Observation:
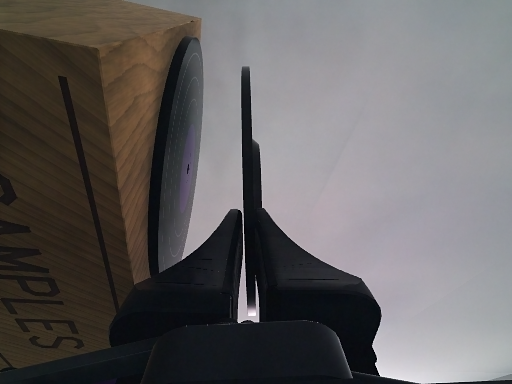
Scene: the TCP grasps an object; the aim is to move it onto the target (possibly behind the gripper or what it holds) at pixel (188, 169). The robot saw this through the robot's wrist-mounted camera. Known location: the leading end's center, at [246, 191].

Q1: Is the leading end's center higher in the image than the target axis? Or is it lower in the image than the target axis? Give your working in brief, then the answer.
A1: Leading end at [246, 191], target at [188, 169]
Gap along the axis ≈ 39.5 mm
Pushed straight on, it lands at [185, 183]
Its miss has a component of 14.8 px toward the bottom of the picture
Scale that way ≈ 1.54 px/mm
Offset = 14.8 / 1.54 = 9.6 mm
Final answer: lower

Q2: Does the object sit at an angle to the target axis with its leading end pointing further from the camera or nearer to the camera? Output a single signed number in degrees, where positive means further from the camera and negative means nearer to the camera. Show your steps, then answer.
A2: If it were straight, the object would be seen about 97° from end-on
It's seen about 89° from end-on
Its back end leans 97 - 89 = 8° nearer to the camera, so its leading end points further from the camera
Final answer: +8

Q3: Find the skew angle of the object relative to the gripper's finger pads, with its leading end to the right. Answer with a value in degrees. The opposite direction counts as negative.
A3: -90

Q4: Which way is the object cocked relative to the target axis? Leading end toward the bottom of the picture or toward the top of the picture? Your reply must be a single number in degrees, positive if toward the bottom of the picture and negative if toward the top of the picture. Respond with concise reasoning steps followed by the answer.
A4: Leading end at [246, 191]
10 mm back along its center line: [261, 190]
If it were straight, that would be at [260, 193]
The difference has a component of 2.3 px toward the top of the picture
At about 1.48 px/mm, that's 2.3 / 1.48 = 1.6 mm
Its back end leans asin(1.6 / 10) = 9° that way, so its leading end points toward the bottom of the picture
Final answer: +9
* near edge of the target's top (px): [163, 159]
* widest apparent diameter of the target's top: 256 px
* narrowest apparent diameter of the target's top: 35 px
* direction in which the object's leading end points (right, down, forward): [-1.00, 0.03, -0.02]
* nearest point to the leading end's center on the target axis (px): [247, 177]
